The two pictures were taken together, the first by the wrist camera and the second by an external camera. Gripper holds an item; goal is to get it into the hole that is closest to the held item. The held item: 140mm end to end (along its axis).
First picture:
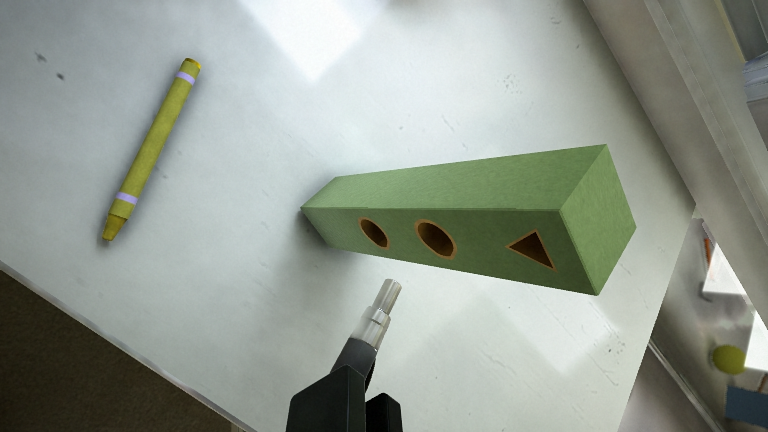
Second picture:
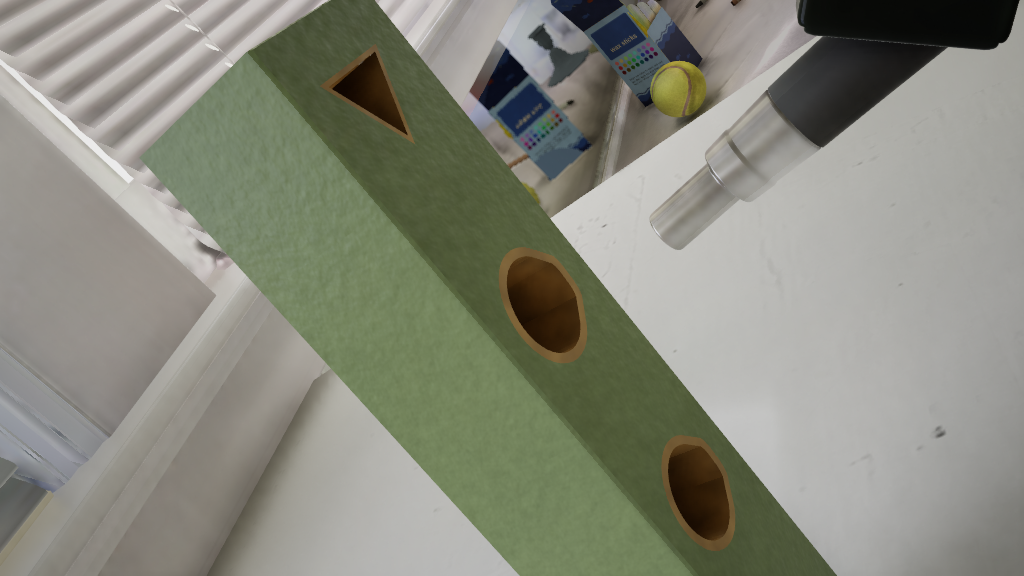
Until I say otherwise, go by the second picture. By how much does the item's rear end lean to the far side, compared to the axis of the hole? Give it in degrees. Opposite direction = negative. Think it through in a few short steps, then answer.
If it were straight, the item would be seen about 63° from end-on
It's seen about 71° from end-on
Its rear end leans 71 - 63 = 8° to the far side, so its leading end points to the near side
So: +8
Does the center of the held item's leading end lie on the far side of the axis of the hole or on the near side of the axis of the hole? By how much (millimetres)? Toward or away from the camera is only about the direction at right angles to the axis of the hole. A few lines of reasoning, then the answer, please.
The second picture: leading end at (664, 233), hole at (545, 302)
The first picture: leading end at (393, 283), hole at (435, 239)
Let g be the gap along the axis, d the offset away from the second picture's camera, and s the offset downward in the second picture
s ≈ -0.5 mm
In the second picture it looks 18.1 mm out along the axis: 0.82 g + 0.57 d = 18.1
In the first picture it looks -0.9 mm across the axis (right is positive): 0.61 d - 0.79 s = -0.9
Solving: g = 23.5 mm, d = -2.1 mm
So: 2.1 mm to the near side
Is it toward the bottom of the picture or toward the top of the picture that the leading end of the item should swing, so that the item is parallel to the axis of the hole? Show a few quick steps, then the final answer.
Leading end at (664, 233)
30 mm back along its center line: (846, 72)
If it were straight, that would be at (872, 119)
The difference has a component of 54.4 px toward the top of the picture
At about 8.61 px/mm, that's 54.4 / 8.61 = 6.3 mm
Its rear end leans asin(6.3 / 30) = 12° that way, so its leading end points toward the bottom of the picture
So: up
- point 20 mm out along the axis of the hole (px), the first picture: (400, 279)
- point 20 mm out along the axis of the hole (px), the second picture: (652, 244)
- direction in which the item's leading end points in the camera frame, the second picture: [-0.65, 0.61, 0.46]
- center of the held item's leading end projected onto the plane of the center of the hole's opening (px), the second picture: (536, 303)
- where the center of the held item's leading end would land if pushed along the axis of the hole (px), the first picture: (435, 236)
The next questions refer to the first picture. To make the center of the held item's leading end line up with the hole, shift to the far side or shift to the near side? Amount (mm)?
2.0 mm to the far side
